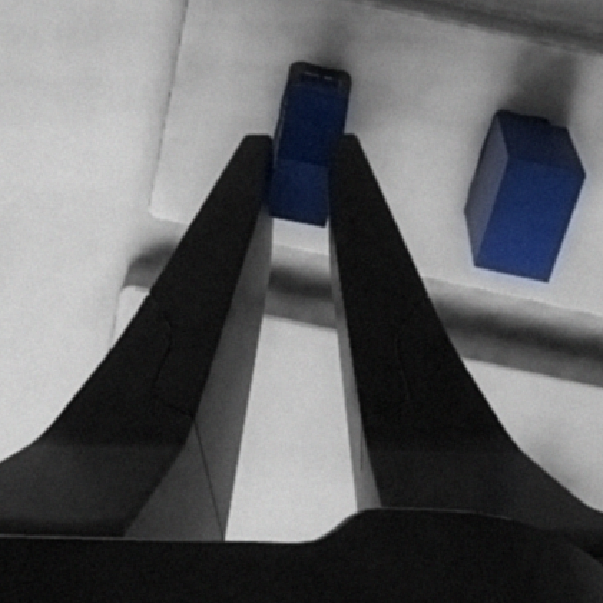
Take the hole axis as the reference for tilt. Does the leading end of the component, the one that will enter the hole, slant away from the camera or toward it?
away
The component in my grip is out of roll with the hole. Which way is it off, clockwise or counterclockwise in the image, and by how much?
Counterclockwise, by 1.6°.
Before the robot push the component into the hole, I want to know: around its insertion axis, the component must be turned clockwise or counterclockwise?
Clockwise
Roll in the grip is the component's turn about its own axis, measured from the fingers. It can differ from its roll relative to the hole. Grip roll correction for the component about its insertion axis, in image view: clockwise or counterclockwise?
counterclockwise
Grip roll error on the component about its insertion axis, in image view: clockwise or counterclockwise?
clockwise
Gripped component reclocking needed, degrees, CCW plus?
+11.7°
